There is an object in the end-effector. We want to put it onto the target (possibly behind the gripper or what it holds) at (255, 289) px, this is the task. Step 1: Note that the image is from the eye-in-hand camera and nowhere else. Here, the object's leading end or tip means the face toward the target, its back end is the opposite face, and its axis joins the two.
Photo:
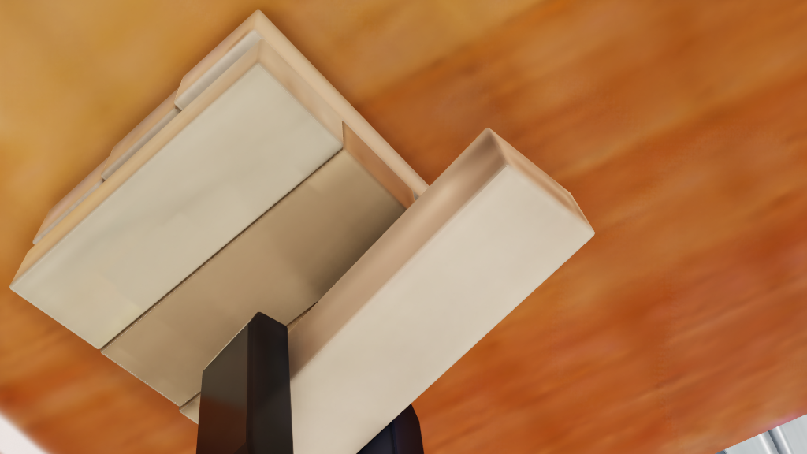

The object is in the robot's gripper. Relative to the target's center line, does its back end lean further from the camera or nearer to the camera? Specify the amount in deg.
1.7° further
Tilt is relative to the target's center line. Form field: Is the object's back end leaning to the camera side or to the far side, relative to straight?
The back end leans 1.7° to the far side.
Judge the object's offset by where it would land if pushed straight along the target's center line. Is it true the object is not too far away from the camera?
Yes
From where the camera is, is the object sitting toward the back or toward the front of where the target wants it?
front
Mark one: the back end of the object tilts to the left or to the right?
right
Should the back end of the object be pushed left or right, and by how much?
Left, 3.4°
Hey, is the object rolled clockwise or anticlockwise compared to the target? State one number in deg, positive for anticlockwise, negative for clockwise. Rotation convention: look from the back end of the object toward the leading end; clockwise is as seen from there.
8.0
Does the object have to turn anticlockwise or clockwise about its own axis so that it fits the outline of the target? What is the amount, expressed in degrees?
8.0° clockwise
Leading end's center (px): (400, 290)
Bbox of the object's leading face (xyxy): [241, 125, 571, 423]
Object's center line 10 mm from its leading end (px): (407, 321)
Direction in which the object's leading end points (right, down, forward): [-0.15, -0.54, 0.83]
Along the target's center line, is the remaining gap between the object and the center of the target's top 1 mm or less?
No
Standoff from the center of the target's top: 0.0138 m
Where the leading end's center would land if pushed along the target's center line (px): (394, 253)
